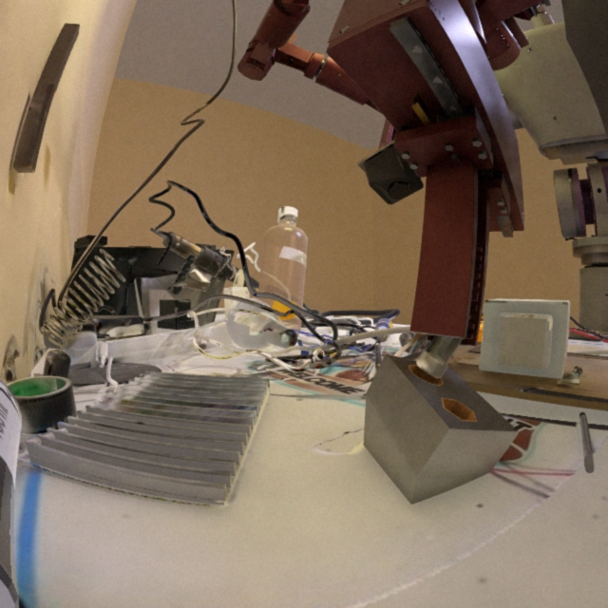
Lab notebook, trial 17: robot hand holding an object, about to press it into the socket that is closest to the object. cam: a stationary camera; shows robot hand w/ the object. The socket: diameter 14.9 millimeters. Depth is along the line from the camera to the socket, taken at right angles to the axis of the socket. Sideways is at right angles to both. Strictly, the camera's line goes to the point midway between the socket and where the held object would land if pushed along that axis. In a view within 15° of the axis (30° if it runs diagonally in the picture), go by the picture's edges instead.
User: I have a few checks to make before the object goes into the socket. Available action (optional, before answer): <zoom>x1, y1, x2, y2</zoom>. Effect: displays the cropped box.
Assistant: <zoom>380, 330, 480, 430</zoom>
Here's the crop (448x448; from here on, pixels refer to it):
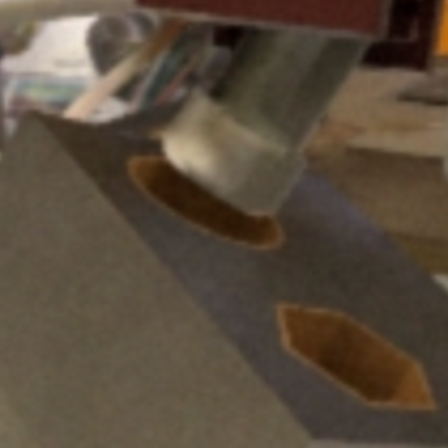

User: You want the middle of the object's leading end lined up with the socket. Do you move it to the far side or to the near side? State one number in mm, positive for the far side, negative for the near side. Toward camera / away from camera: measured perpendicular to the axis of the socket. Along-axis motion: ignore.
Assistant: 0.5

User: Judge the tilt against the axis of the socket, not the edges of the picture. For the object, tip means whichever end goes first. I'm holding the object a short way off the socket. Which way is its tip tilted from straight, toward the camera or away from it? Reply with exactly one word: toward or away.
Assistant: toward

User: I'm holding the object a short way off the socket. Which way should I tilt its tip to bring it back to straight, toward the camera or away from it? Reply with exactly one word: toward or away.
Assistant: away

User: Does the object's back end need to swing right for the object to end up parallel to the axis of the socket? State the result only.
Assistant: no
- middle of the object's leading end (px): x=213, y=183
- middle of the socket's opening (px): x=206, y=200
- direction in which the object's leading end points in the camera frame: [-0.49, 0.85, 0.16]
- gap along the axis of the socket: 1.9 mm
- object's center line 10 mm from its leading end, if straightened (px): x=262, y=87
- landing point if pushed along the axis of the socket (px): x=204, y=201
